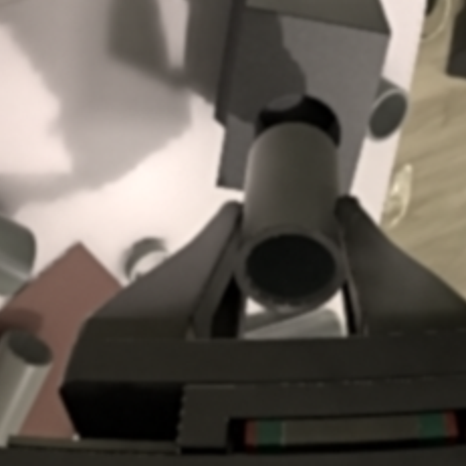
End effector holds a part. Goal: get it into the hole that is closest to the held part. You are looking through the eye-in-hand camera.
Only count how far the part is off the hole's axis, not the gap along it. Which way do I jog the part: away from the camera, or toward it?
away
